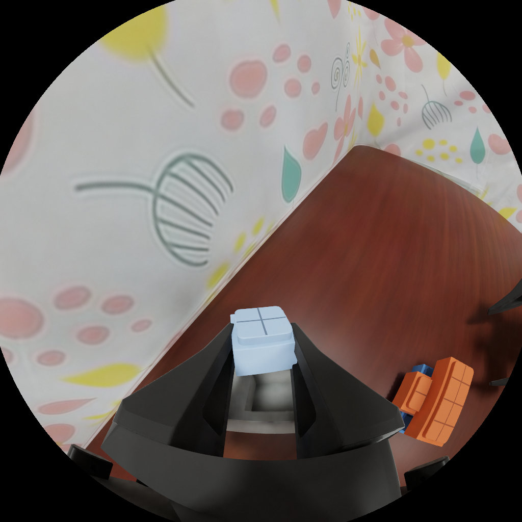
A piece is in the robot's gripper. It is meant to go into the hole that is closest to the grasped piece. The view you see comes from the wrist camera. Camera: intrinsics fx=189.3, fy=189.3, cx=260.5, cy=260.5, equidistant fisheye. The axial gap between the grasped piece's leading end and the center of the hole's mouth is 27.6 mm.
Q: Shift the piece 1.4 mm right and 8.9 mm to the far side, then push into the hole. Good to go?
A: Not yet. That move goes the wrong way. Swing the piece's tail end 10° left, pivoting on its leading end. Roll it 17° clockwise, as seen from its tail end. Move the piece 1.4 mm right and 8.9 mm to the near side. Then slide it straight in.
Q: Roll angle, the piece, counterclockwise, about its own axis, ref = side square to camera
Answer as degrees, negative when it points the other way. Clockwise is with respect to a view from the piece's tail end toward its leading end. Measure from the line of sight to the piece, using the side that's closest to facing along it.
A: 10
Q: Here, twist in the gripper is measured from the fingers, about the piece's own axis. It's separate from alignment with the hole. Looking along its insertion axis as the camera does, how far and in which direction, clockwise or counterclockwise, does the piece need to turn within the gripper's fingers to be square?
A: It needs to turn 12° clockwise in the fingers.
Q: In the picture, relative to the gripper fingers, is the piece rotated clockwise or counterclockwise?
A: It's rotated counterclockwise.
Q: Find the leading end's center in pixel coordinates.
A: x=261, y=353
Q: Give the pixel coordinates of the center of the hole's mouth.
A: x=273, y=390
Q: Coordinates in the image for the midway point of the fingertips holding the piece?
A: x=262, y=330
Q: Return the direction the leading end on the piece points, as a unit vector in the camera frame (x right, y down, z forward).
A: [0.01, 0.96, 0.28]
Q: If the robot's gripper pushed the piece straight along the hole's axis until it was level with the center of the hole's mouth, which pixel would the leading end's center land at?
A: x=269, y=380
